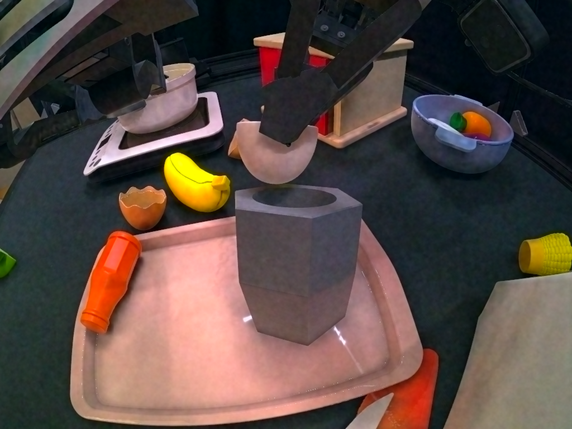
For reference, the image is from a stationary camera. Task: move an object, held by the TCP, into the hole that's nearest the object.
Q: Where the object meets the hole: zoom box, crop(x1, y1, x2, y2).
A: crop(140, 40, 370, 270)
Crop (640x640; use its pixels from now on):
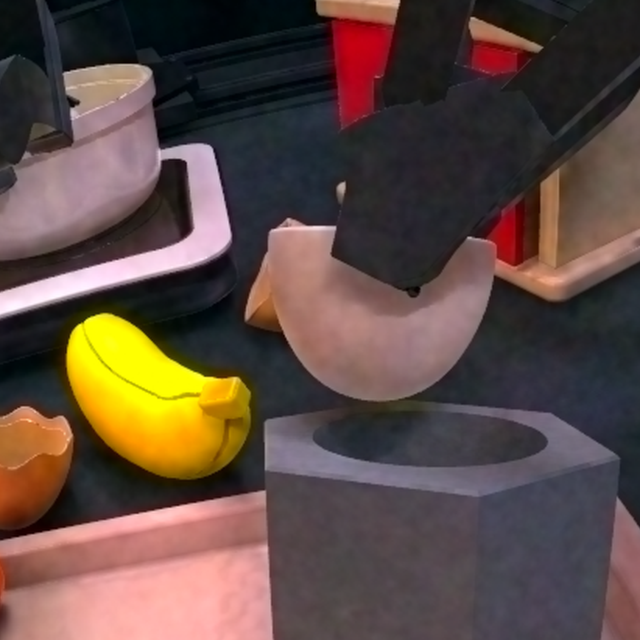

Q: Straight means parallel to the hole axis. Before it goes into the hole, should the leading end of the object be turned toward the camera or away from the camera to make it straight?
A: away

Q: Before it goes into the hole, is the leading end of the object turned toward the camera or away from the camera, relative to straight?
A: toward

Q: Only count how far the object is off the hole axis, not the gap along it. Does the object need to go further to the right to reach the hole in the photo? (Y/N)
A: Y

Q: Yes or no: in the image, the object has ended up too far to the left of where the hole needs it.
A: Yes

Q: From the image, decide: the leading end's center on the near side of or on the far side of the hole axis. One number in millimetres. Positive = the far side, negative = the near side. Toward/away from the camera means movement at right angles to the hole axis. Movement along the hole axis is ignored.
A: 8.4

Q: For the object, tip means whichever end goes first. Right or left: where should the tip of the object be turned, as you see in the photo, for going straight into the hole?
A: right

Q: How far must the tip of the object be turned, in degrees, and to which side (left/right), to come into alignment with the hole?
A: 3 degrees, right
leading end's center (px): (373, 399)
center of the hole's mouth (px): (430, 435)
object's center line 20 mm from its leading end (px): (379, 286)
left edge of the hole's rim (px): (312, 433)
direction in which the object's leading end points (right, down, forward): [-0.07, 0.97, 0.25]
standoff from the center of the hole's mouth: 4.3 mm
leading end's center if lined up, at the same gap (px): (430, 410)
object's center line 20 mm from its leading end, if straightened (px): (373, 286)
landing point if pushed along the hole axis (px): (372, 423)
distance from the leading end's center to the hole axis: 13.0 mm
